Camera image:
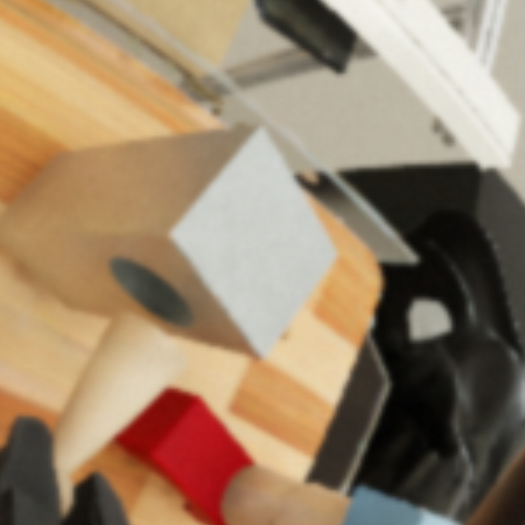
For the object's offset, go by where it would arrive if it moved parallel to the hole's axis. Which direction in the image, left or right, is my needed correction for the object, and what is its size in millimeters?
Left, 7.6 mm

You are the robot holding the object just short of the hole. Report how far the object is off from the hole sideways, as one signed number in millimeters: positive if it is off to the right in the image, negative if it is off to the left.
+7.6 mm

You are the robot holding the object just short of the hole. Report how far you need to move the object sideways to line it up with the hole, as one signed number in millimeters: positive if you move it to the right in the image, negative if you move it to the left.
-7.6 mm
